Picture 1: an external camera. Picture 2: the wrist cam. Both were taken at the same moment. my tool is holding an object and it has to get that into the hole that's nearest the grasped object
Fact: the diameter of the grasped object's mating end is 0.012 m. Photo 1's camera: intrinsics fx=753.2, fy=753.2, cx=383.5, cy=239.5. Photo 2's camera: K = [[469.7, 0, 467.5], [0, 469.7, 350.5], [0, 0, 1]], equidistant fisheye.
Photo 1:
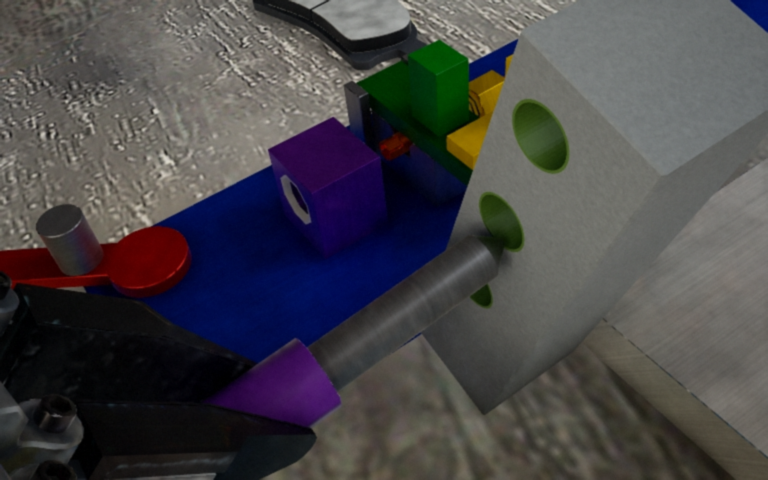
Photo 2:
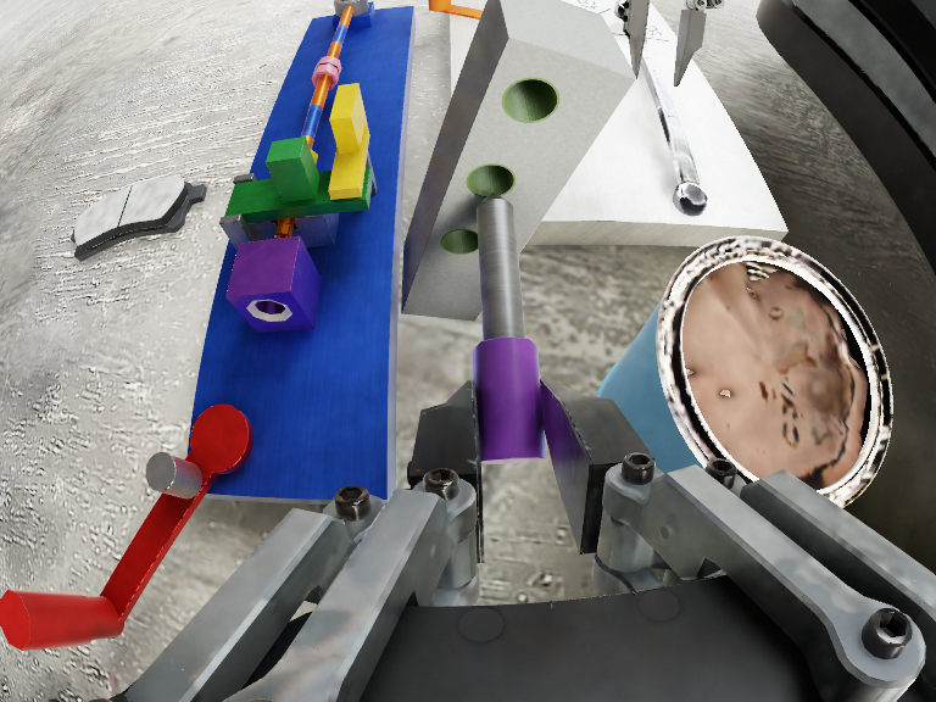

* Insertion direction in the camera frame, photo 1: [0.81, -0.47, 0.34]
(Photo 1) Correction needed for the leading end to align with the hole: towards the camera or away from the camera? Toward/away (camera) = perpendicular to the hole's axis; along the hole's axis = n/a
Towards
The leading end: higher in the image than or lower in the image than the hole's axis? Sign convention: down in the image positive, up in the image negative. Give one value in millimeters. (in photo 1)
4
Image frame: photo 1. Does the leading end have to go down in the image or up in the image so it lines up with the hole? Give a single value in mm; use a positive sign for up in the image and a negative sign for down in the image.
4
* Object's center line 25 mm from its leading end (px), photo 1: (419, 300)
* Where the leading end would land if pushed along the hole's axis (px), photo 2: (493, 193)
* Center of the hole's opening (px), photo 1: (501, 222)
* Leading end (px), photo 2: (493, 194)
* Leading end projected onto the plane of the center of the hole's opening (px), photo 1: (503, 240)
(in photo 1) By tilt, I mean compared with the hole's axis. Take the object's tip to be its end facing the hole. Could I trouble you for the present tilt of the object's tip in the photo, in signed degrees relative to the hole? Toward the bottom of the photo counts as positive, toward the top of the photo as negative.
-3°
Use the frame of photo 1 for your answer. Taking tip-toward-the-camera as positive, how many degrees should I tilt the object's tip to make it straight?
-5 degrees
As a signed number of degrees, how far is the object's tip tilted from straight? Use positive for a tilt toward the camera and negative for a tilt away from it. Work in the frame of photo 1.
+5°
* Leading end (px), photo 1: (501, 241)
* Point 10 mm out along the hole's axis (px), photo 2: (493, 204)
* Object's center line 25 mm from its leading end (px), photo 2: (498, 259)
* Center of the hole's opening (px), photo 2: (491, 181)
